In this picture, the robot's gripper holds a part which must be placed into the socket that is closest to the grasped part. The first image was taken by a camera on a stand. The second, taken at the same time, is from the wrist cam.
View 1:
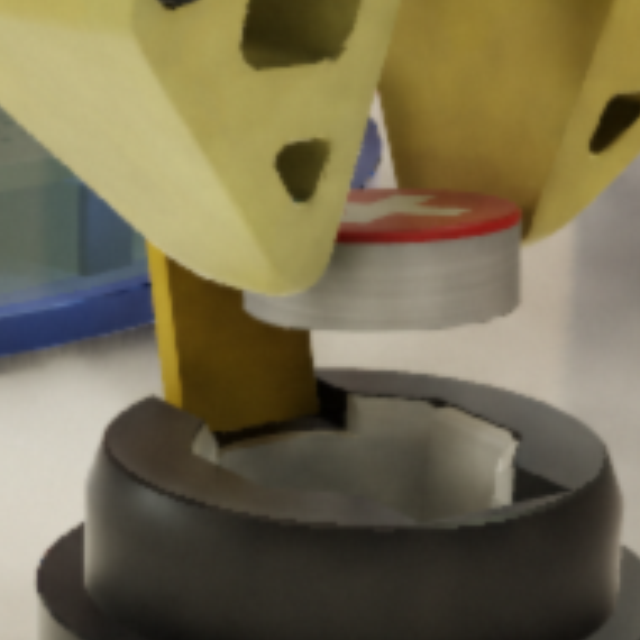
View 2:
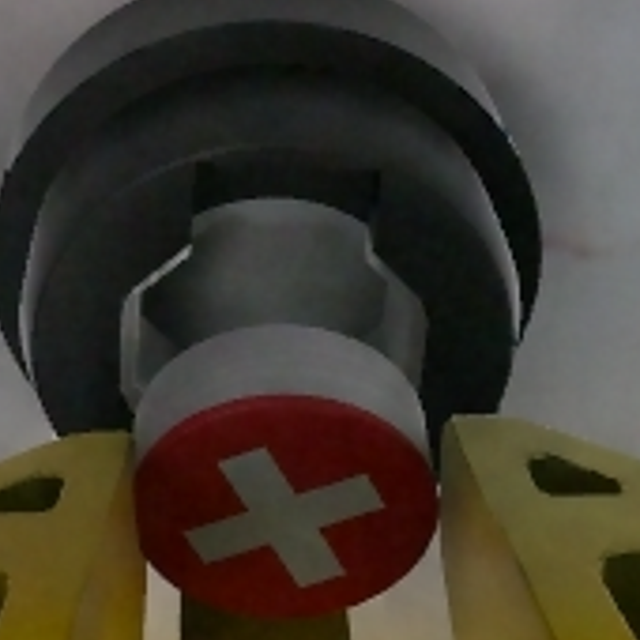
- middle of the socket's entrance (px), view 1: (369, 447)
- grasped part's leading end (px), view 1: (382, 307)
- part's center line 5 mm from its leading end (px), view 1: (381, 246)
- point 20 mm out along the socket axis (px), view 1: (379, 207)
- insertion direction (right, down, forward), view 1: [-0.01, 0.94, 0.34]
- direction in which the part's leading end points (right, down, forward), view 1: [0.03, 0.97, 0.25]
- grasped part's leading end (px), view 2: (278, 431)
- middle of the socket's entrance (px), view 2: (273, 339)
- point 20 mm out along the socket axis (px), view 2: (290, 517)
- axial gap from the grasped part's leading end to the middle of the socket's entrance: 11.8 mm
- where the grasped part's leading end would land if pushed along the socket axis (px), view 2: (269, 334)
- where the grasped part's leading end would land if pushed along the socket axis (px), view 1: (376, 448)
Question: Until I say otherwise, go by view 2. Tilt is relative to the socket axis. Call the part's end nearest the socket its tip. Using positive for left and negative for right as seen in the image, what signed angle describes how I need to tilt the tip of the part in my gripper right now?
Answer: 2°
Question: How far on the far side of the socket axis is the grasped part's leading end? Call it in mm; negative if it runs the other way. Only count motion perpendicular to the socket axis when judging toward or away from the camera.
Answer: -0.5
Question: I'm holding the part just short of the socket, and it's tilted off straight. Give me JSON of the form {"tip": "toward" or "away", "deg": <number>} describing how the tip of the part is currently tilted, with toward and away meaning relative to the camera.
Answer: {"tip": "toward", "deg": 6}
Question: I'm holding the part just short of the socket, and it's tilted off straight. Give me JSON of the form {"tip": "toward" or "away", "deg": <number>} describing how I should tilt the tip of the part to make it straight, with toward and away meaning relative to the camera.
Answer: {"tip": "away", "deg": 6}
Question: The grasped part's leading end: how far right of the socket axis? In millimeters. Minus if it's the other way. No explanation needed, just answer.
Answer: -0.3
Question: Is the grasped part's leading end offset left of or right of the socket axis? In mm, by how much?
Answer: left, 0.3 mm
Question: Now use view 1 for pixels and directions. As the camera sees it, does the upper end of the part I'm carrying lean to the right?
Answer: No
